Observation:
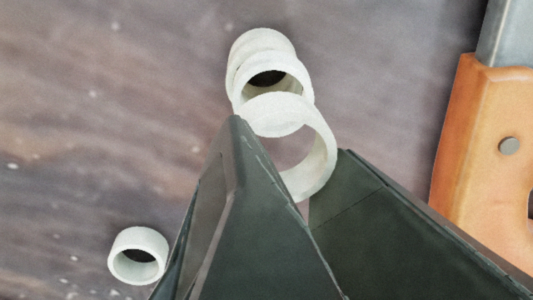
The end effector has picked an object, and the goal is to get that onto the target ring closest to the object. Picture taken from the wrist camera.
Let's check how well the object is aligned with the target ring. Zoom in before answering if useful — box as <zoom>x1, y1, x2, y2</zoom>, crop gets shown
<zoom>150, 0, 360, 210</zoom>
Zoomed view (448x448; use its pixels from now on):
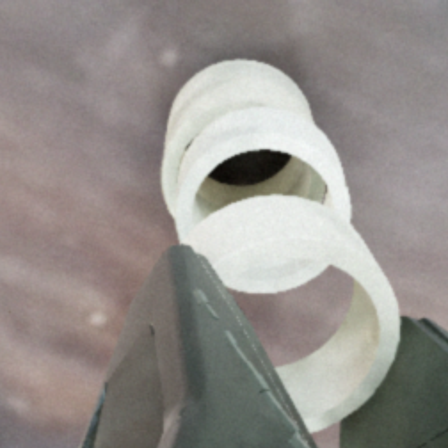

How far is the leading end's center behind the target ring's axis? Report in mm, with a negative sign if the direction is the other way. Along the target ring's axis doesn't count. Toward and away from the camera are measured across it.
-2.0

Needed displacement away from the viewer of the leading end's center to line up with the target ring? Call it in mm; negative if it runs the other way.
2.0

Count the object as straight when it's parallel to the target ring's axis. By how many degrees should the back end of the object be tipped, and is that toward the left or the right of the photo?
8°, toward the left.

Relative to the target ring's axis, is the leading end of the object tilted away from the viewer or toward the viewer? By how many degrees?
Away, 1 degree

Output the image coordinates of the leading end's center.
(268, 294)

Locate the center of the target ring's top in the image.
(263, 217)

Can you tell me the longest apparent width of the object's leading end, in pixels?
214 px

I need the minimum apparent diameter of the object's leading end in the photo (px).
187 px

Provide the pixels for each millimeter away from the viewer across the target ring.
7.6

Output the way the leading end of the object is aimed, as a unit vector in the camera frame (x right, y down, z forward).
[-0.15, -0.48, 0.86]

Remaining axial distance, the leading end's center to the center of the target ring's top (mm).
22.7 mm

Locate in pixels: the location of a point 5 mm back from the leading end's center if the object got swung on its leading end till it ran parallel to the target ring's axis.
(270, 320)

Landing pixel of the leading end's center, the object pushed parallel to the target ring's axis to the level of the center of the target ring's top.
(261, 202)
